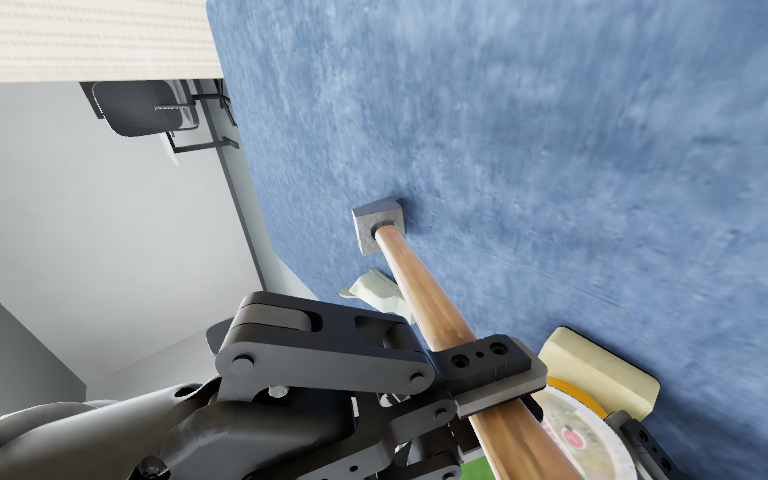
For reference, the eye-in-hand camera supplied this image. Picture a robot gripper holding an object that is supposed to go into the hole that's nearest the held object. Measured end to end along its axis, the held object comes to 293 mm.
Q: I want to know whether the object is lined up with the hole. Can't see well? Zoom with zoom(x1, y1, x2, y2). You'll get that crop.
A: zoom(340, 190, 440, 290)
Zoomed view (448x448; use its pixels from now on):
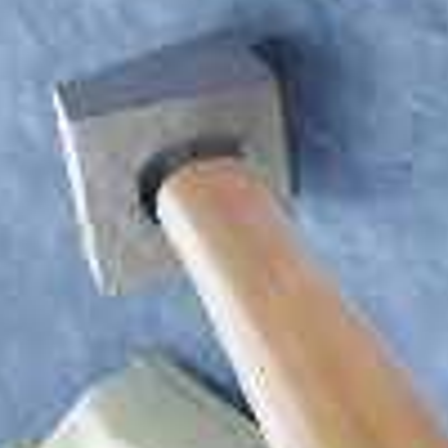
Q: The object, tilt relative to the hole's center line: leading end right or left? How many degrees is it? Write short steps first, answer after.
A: Leading end at (209, 196)
50 mm back along its center line: (255, 273)
If it were straight, that would be at (263, 276)
The difference has a component of 8.5 px left
At about 4.66 px/mm, that's 8.5 / 4.66 = 1.8 mm
Its rear end leans asin(1.8 / 50) = 2° that way, so its leading end points right
Answer: right, 2°
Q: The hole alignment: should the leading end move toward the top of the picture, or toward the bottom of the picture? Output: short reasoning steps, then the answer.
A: Leading end at (209, 196), hole at (198, 183)
Gap along the axis ≈ 16.9 mm
Pushed straight in, it lands at (194, 175)
Its miss has a component of 8.4 px toward the top of the picture
Scale that way ≈ 3.65 px/mm
Offset = 8.4 / 3.65 = 2.3 mm
Answer: down
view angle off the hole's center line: 23°
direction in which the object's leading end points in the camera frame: [-0.18, -0.34, 0.92]
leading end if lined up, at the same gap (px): (213, 205)
